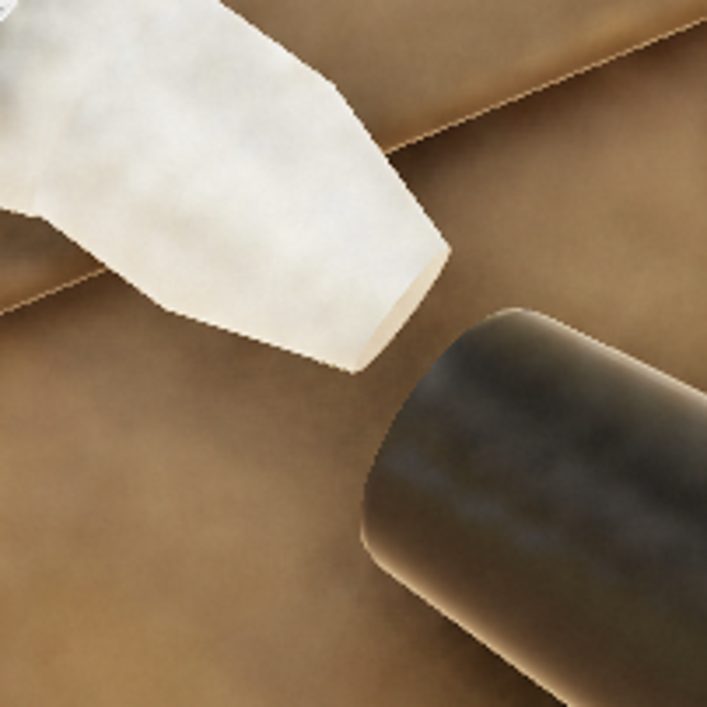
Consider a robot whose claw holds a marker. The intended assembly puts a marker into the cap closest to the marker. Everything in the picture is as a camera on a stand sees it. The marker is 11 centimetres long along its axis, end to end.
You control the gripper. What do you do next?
Swing the marker's rear end 5 degrees toward the bottom of the picture and 17 degrees further from the camera, pivoting on its leading end. Shift the marker 4.2 mm toward the bottom of the picture and 2.9 mm further from the camera. Then guide it straight in.
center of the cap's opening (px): (454,437)
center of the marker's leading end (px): (402,310)
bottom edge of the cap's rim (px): (378,557)
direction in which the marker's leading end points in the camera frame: [0.77, 0.61, -0.21]
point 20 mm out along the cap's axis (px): (161,257)
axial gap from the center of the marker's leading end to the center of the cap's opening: 5.1 mm
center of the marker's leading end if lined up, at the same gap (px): (378,390)
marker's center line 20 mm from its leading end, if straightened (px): (109,135)
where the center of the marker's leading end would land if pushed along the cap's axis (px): (479,356)
